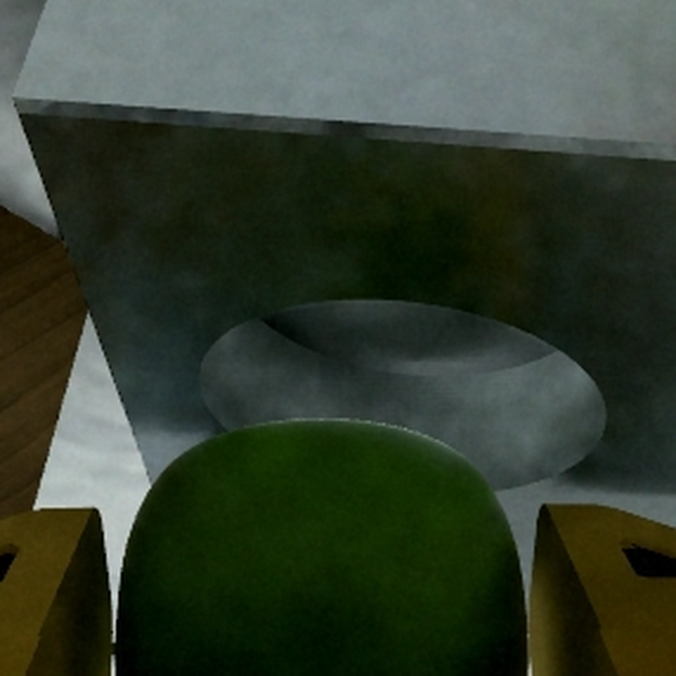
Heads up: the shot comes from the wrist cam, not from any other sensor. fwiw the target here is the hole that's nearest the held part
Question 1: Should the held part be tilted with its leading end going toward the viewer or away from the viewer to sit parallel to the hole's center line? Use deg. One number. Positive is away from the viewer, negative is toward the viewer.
0
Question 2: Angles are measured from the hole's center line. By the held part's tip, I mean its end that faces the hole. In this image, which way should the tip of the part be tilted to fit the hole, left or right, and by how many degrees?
Right, 8 degrees
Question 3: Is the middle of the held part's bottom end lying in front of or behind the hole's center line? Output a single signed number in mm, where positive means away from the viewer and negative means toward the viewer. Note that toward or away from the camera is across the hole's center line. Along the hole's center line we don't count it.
+1
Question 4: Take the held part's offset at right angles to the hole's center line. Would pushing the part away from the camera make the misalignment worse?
Yes
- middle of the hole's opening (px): (398, 409)
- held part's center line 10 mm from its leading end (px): (321, 620)
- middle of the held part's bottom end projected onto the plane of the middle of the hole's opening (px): (331, 405)
